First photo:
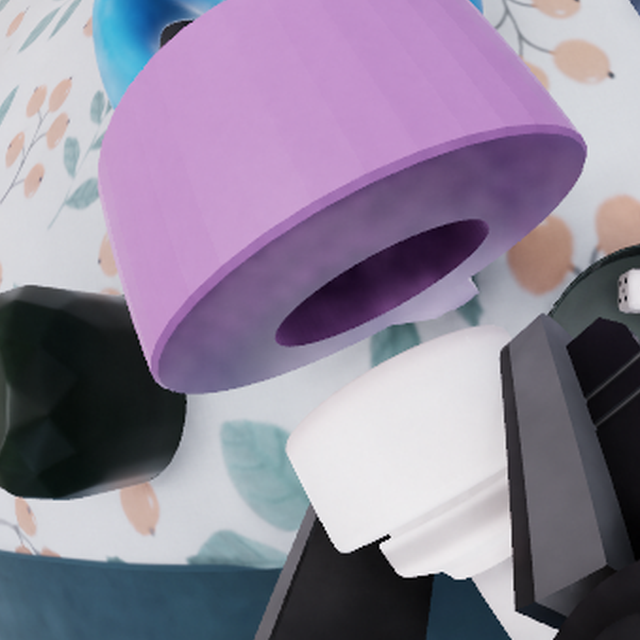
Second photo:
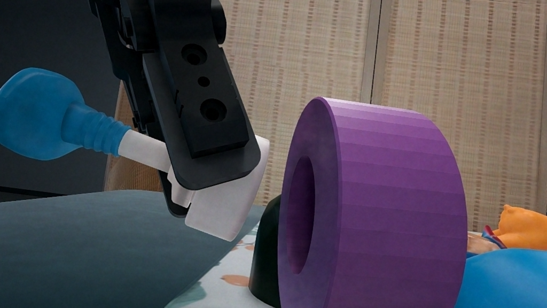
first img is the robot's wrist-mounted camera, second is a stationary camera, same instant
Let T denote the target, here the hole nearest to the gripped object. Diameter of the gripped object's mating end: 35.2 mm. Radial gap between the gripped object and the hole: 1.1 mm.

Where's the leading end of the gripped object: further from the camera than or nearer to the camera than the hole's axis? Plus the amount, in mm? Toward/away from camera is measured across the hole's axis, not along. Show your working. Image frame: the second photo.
The second photo: leading end at (249, 189), hole at (298, 212)
The first photo: leading end at (400, 399), hole at (385, 288)
Let g be the gap along the axis, d the offset away from the second photo's camera, and s the offset downward in the second photo
s ≈ -5.7 mm
In the second photo it looks 16.6 mm out along the axis: 0.97 g + 0.22 d + 0.01 s = 16.6
In the first photo it looks -5.7 mm across the axis (right is positive): -0.98 d + 0.21 s = -5.7
Solving: g = 16.1 mm, d = 4.6 mm
Answer: 4.6 mm further

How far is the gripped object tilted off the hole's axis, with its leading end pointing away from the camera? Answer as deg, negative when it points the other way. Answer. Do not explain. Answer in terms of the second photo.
5

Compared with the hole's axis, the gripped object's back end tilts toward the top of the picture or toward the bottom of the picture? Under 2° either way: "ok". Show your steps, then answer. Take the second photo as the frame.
Leading end at (249, 189)
50 mm back along its center line: (97, 131)
If it were straight, that would be at (89, 172)
The difference has a component of 40.3 px toward the top of the picture
At about 3.26 px/mm, that's 40.3 / 3.26 = 12.4 mm
Its back end leans asin(12.4 / 50) = 14° that way, so its leading end points toward the bottom of the picture
Answer: up

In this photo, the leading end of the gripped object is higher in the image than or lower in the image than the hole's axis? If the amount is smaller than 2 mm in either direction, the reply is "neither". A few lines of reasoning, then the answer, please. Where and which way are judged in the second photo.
Leading end at (249, 189), hole at (298, 212)
Gap along the axis ≈ 16.0 mm
Pushed straight in, it lands at (296, 194)
Its miss has a component of 17.6 px toward the top of the picture
Scale that way ≈ 3.07 px/mm
Offset = 17.6 / 3.07 = 5.7 mm
Answer: higher
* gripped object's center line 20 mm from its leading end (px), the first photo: (474, 521)
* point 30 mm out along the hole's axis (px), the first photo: (481, 457)
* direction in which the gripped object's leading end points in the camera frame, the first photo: [-0.50, -0.75, 0.42]
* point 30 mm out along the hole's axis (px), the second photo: (203, 203)
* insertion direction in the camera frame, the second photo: [0.98, 0.12, 0.13]
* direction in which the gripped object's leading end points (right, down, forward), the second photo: [0.91, 0.37, 0.17]
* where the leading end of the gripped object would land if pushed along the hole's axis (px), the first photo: (347, 301)

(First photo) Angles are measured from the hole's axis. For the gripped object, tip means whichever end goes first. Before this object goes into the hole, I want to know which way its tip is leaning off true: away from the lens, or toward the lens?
Away from the lens

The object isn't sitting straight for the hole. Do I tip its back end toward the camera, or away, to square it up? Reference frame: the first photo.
Away
